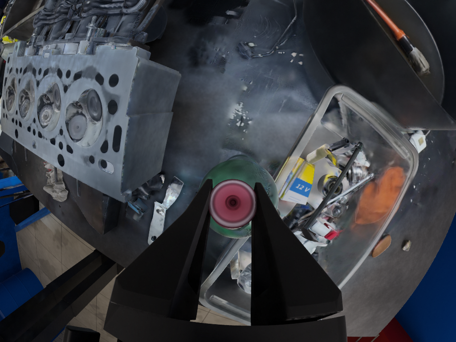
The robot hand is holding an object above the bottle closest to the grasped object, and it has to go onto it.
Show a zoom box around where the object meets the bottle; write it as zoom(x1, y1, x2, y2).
zoom(180, 160, 300, 280)
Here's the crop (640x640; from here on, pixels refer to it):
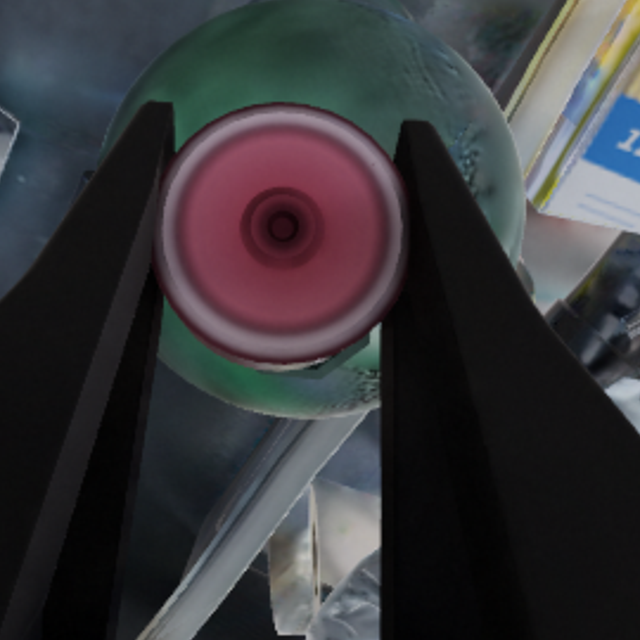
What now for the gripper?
Swing the object's rear end 26 deg to the far side, pivoting on its leading end. Shift the object 3 mm right and 10 mm to the far side. Then slide it straight on.
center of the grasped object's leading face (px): [276, 257]
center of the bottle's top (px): [297, 308]
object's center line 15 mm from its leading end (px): [280, 236]
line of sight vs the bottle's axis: 20 deg
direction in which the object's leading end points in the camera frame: [-0.01, 0.32, 0.95]
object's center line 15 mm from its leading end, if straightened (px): [267, 302]
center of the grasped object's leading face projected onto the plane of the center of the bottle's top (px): [281, 231]
